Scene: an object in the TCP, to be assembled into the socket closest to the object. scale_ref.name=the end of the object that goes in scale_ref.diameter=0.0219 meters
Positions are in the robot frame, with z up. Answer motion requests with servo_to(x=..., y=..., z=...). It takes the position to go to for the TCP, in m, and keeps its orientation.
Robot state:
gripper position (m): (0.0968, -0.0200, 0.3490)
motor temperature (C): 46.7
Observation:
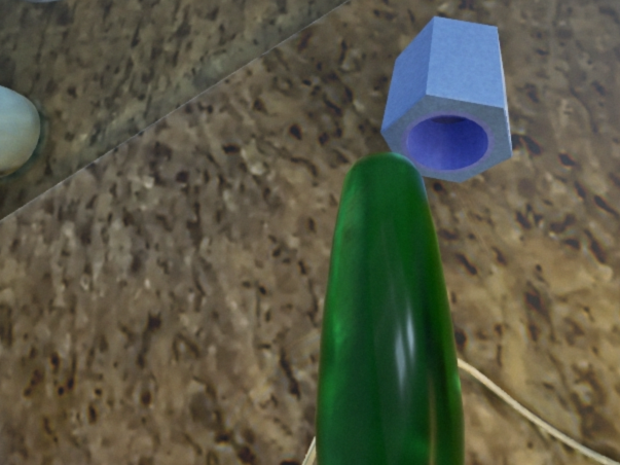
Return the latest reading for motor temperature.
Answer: 46.7 C
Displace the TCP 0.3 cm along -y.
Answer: servo_to(x=0.0968, y=-0.0230, z=0.3490)
